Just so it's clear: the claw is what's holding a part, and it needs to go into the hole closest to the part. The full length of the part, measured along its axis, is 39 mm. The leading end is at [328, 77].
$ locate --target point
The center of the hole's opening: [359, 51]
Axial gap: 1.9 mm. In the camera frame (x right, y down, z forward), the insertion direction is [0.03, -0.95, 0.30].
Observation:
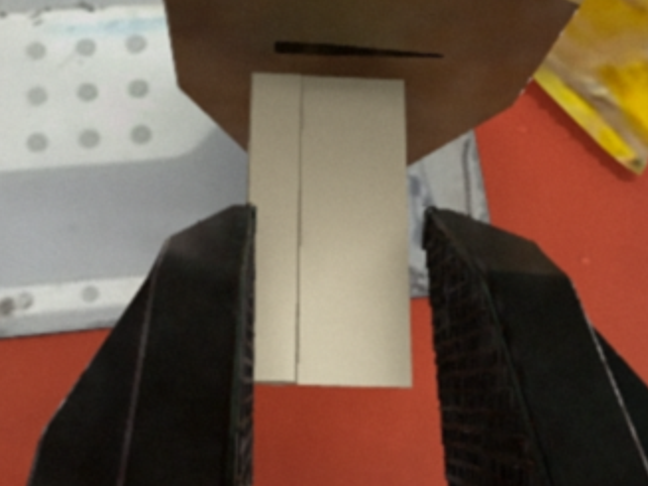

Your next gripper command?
Move the part 3.9 mm right and 3.2 mm toward the camera. Then slide it straight in.
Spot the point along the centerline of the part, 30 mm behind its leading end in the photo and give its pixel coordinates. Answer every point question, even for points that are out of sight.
[326, 307]
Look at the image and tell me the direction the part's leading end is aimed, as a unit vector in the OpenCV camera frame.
[0.02, -0.94, 0.33]
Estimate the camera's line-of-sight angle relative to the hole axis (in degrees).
62°
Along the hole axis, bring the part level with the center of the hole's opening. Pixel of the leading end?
[328, 63]
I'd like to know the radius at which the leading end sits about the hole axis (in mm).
5.0 mm
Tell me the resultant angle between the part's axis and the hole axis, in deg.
2°
